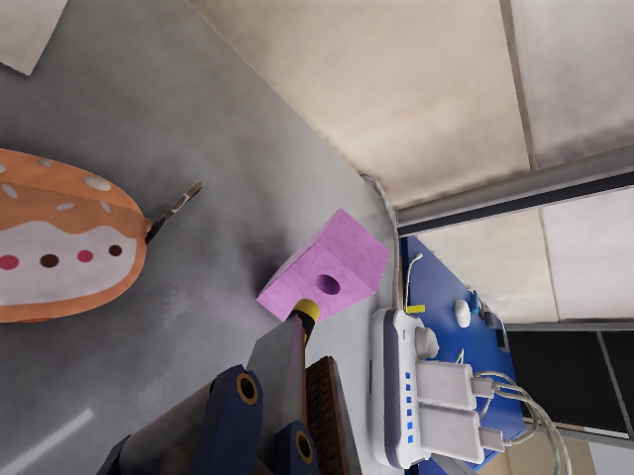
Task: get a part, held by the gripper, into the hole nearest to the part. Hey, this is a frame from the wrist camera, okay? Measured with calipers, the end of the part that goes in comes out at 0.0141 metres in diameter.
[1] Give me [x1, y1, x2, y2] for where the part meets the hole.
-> [270, 250, 370, 350]
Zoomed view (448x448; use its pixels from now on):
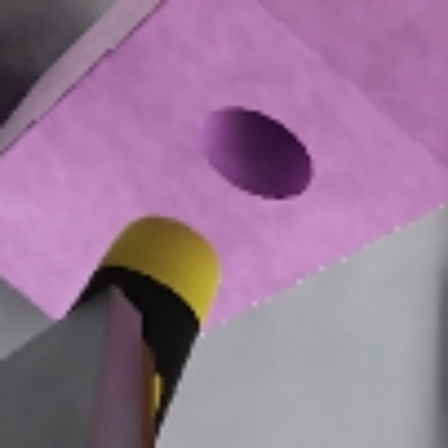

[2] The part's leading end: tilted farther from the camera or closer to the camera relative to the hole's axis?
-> closer

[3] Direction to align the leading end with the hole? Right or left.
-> right

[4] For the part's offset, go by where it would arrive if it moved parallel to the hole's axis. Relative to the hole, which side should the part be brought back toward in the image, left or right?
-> Right

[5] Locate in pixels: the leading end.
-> (181, 236)

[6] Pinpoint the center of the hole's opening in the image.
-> (254, 154)

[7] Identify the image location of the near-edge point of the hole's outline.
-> (274, 119)

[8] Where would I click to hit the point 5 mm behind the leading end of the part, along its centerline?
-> (162, 271)

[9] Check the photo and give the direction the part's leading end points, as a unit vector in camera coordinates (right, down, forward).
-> [0.41, -0.66, 0.63]

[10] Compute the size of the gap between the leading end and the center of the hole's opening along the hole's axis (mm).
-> 14.2

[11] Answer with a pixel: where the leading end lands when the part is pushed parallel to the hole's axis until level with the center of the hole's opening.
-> (229, 152)

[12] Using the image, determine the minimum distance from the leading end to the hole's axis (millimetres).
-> 3.6
